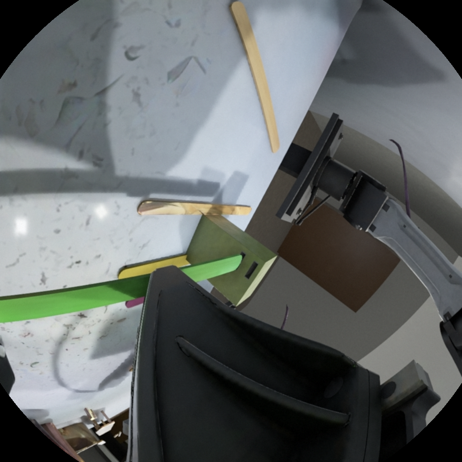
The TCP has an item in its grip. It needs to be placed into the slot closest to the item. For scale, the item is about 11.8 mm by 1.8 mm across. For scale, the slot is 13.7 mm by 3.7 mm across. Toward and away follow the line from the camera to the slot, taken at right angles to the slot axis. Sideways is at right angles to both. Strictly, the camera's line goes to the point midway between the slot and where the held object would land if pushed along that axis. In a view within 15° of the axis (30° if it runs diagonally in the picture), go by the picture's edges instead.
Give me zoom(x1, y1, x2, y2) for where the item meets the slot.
zoom(180, 200, 280, 300)
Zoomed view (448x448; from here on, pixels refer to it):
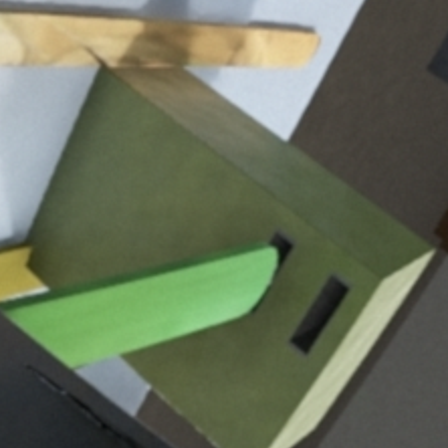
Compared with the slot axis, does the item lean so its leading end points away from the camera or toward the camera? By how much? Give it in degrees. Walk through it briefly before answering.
If it were straight, the item would be seen about 32° from end-on
It's seen about 34° from end-on
Its back end leans 34 - 32 = 2° away from the camera, so its leading end points toward the camera
=> Toward, 2°
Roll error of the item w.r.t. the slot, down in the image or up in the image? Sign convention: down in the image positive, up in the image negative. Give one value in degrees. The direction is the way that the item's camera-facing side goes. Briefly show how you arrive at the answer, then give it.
Across its leading end, its midline runs from [255, 299] to [277, 249]
Matched to the slot, that would run from [253, 297] to [280, 251]
So it's rolled about 7° up in the image
=> -7
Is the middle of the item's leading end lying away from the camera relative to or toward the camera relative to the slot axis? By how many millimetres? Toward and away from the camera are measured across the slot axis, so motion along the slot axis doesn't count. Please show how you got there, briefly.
Leading end at [266, 274], slot at [264, 272]
Gap along the axis ≈ 4.5 mm
Pushed straight in, it lands at [280, 268]
Its miss has a component of 16.0 px toward the camera
Scale that way ≈ 5.48 px/mm
Offset = 16.0 / 5.48 = 2.9 mm
=> Toward, 2.9 mm
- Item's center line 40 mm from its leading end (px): [76, 326]
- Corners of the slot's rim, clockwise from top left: [276, 231], [294, 245], [254, 312], [237, 298]
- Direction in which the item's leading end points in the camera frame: [0.57, -0.02, 0.82]
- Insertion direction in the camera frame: [0.53, -0.07, 0.85]
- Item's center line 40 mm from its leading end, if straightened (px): [91, 345]
